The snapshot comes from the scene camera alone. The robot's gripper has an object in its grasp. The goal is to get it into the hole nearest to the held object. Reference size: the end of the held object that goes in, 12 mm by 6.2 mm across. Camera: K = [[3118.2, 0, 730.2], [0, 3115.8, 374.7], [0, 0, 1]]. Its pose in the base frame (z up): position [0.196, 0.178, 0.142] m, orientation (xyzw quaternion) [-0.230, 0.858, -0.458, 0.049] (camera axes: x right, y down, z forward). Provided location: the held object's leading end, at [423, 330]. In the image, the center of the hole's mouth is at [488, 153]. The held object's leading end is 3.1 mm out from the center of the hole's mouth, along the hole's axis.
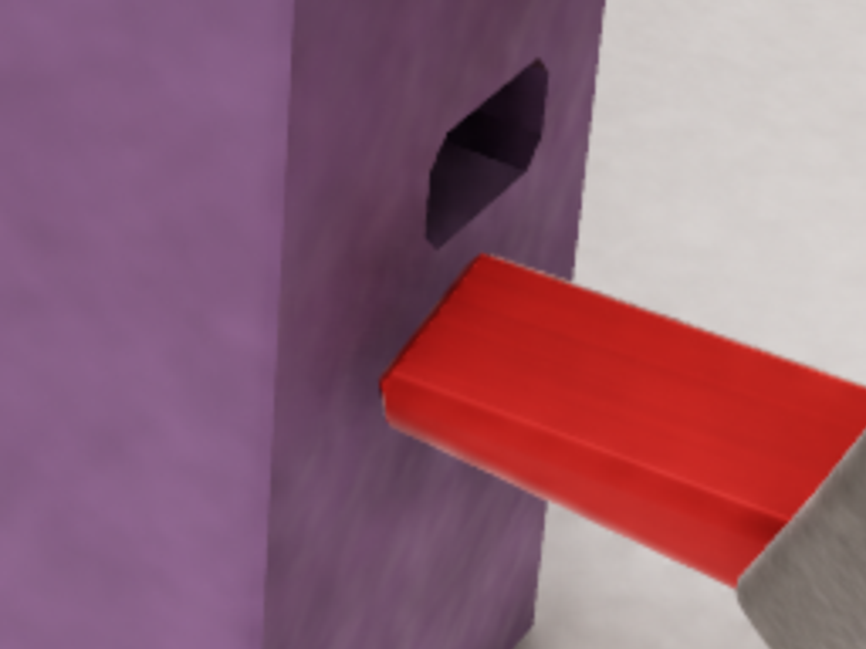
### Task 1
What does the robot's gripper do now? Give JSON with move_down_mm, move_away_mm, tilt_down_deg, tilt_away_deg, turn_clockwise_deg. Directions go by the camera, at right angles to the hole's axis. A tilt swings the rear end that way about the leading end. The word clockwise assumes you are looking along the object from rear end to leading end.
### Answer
{"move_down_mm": -10.8, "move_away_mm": 6.7, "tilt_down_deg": -1, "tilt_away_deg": 1, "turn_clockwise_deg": 17}

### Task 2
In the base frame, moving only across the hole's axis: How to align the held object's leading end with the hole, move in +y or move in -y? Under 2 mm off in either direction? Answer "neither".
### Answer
-y

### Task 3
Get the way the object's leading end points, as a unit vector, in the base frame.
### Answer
[1.00, -0.01, 0.00]

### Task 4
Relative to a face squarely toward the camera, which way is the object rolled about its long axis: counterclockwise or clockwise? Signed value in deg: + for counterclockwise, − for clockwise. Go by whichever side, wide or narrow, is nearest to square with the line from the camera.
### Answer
-34

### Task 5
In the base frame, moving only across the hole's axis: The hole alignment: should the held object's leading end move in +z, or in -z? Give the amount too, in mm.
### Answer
4.6 mm +z

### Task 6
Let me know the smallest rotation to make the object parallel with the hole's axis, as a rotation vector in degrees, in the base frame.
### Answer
[0, 0, 1]

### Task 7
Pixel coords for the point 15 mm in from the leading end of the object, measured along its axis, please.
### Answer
[659, 428]

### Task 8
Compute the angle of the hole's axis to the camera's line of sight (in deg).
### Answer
67

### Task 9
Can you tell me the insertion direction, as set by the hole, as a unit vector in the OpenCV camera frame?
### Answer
[-0.89, -0.35, 0.29]

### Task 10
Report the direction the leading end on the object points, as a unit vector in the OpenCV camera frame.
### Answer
[-0.88, -0.36, 0.30]

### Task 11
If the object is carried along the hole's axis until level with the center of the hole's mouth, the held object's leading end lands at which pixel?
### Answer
[376, 311]

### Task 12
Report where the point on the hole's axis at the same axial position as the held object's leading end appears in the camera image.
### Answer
[534, 170]

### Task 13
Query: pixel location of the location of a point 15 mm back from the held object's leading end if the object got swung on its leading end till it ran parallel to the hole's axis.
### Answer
[661, 426]
